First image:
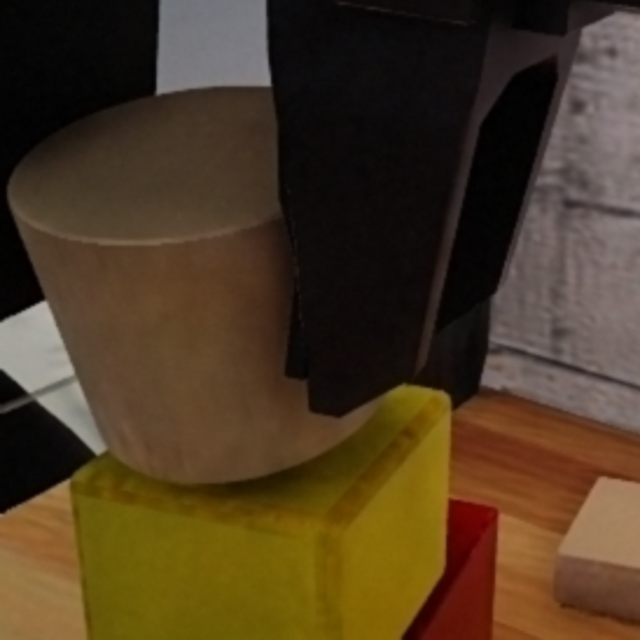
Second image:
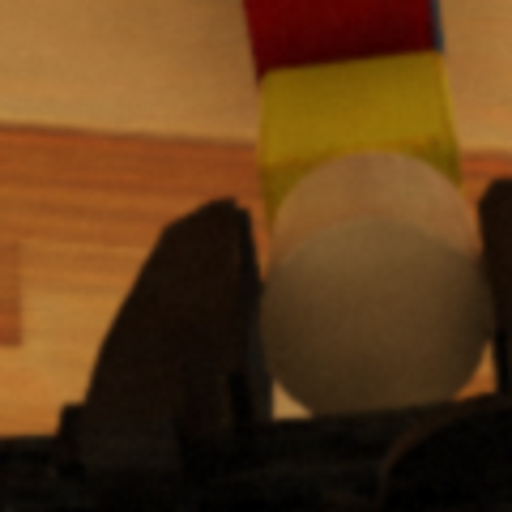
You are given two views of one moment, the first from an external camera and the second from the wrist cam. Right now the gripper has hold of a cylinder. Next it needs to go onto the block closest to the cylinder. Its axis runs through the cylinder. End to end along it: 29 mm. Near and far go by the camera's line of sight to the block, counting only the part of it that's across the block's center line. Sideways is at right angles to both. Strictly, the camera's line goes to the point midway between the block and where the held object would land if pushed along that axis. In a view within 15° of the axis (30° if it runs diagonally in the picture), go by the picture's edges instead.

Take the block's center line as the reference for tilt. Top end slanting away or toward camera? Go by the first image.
toward
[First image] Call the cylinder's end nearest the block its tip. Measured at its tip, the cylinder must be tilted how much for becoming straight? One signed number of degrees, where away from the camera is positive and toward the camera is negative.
-12°
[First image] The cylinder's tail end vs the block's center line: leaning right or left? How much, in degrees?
7° left
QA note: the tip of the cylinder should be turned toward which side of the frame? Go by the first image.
Left
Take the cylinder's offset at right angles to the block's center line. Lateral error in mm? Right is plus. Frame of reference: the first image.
-2.1 mm
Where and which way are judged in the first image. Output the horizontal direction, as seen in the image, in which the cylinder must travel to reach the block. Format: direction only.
right
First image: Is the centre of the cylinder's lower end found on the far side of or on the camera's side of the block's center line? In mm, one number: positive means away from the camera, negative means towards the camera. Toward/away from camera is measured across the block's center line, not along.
-1.9
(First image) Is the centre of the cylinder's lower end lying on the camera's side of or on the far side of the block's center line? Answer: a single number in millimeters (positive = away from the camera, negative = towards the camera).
-1.9
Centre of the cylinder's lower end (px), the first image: (255, 381)
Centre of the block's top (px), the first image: (279, 423)
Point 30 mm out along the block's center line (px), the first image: (266, 174)
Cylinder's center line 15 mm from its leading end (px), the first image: (228, 272)
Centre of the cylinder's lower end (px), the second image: (374, 246)
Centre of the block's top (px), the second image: (369, 236)
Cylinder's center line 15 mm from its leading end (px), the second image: (374, 286)
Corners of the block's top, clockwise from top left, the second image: (256, 166), (456, 139), (476, 300), (288, 326)
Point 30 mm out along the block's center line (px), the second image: (379, 362)
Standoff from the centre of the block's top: 6.9 mm
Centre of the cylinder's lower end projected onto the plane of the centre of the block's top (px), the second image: (372, 220)
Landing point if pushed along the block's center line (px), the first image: (259, 435)
